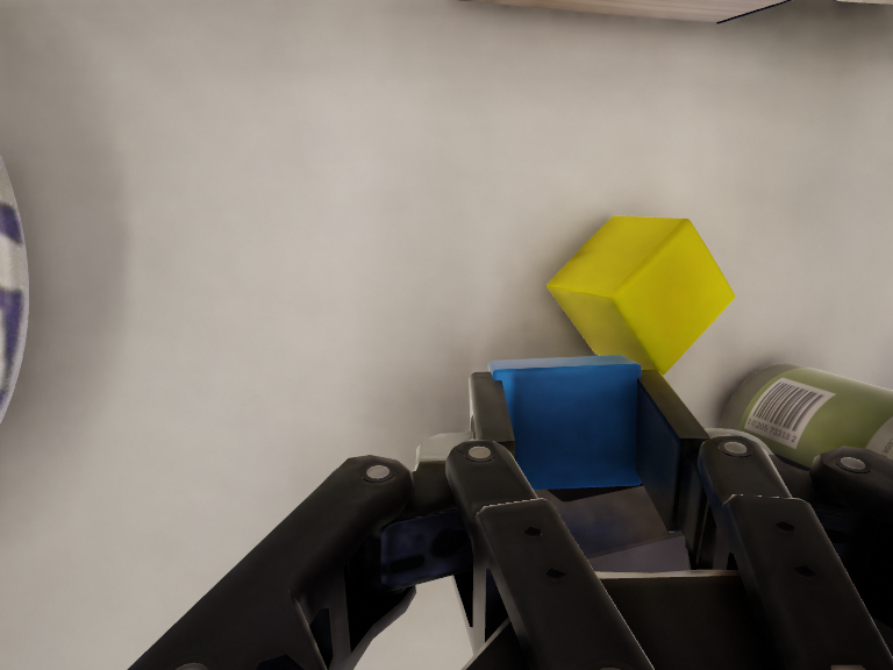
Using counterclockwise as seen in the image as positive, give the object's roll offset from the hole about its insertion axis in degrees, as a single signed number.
-19
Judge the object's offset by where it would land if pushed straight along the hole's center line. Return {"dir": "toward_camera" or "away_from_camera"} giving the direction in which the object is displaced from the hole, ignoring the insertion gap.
{"dir": "toward_camera"}
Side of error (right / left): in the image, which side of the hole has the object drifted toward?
Left
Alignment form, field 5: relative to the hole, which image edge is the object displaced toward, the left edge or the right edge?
Left edge
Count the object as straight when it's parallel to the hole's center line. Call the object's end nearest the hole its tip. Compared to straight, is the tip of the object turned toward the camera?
Yes
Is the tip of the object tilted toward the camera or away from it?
toward
